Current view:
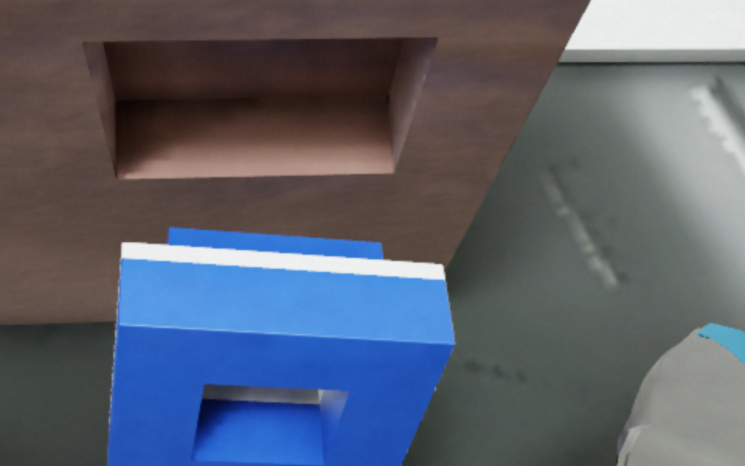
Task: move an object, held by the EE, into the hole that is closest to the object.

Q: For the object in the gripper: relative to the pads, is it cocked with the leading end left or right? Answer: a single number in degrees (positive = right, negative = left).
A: 0
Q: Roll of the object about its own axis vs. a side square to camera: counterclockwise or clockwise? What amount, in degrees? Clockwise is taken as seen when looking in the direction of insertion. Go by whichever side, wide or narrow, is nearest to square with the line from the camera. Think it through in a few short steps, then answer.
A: Across its leading end, its midline runs from (160, 293) to (360, 306)
Square to the camera, that would run from (161, 304) to (362, 296)
So it's rolled about 9° clockwise
=> clockwise, 9°
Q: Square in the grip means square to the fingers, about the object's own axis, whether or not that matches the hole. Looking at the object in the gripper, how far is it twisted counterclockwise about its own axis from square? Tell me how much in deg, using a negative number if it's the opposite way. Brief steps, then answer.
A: Across its leading end, its midline runs from (160, 293) to (360, 306)
Square in the fingers, that would run from (161, 303) to (362, 296)
So it's rolled about 9° clockwise
=> -9
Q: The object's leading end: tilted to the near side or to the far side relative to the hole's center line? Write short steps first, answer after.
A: If it were straight, the object would be seen about 74° from end-on
It's seen about 52° from end-on
Its tail end leans 74 - 52 = 22° to the near side, so its leading end points to the far side
=> far side
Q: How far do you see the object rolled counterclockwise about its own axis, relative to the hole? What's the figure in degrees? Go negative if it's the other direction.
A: -7
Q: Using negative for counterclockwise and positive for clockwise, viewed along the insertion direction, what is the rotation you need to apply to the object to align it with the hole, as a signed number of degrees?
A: -7°
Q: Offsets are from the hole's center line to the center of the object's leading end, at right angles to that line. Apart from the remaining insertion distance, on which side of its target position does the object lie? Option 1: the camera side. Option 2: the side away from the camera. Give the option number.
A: 2
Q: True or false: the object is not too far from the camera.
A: False
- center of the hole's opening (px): (259, 116)
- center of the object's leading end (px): (262, 300)
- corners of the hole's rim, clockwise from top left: (81, 41), (438, 37), (394, 173), (116, 179)
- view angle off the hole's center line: 65°
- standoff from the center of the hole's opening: 22.0 mm
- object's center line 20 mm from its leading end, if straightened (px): (267, 428)
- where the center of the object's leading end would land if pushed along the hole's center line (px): (256, 167)
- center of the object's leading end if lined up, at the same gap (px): (265, 262)
